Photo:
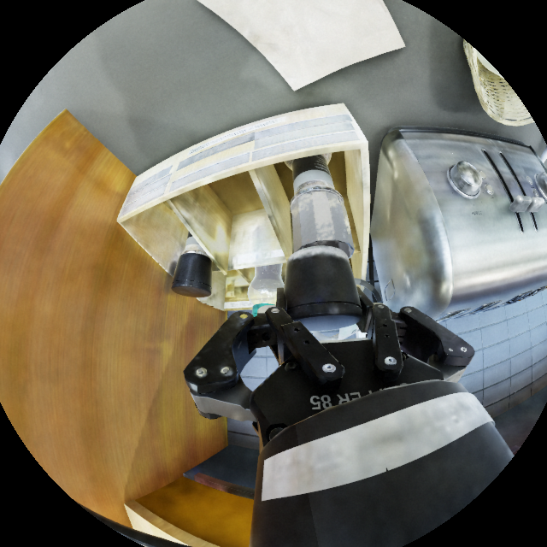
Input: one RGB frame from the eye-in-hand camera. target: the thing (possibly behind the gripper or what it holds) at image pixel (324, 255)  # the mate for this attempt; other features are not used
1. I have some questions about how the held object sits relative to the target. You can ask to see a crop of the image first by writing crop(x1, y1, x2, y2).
crop(230, 240, 370, 380)
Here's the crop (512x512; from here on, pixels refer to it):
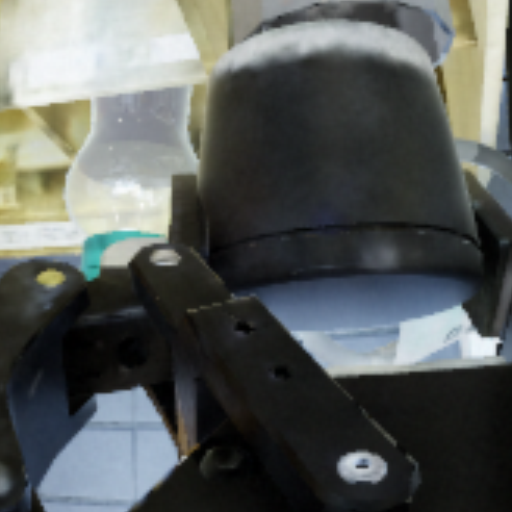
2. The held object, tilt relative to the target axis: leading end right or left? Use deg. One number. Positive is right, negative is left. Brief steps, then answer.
Leading end at [319, 78]
50 mm back along its center line: [334, 301]
If it were straight, that would be at [336, 303]
The difference has a component of 1.7 px left
At about 4.94 px/mm, that's 1.7 / 4.94 = 0.3 mm
Its rear end leans asin(0.3 / 50) = 0° that way
Final answer: 0
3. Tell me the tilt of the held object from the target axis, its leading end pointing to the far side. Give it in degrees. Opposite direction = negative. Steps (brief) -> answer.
If it were straight, the held object would be seen about 66° from end-on
It's seen about 62° from end-on
Its rear end leans 66 - 62 = 4° to the near side, so its leading end points to the far side
Final answer: 4
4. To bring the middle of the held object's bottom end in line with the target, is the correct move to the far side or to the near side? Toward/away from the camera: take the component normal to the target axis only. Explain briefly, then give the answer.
Leading end at [319, 78], target at [344, 54]
Gap along the axis ≈ 3.5 mm
Pushed straight on, it lands at [318, 63]
Its miss has a component of 6.4 px to the far side
Scale that way ≈ 1.93 px/mm
Offset = 6.4 / 1.93 = 3.3 mm
Final answer: Near side
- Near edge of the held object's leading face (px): [311, 18]
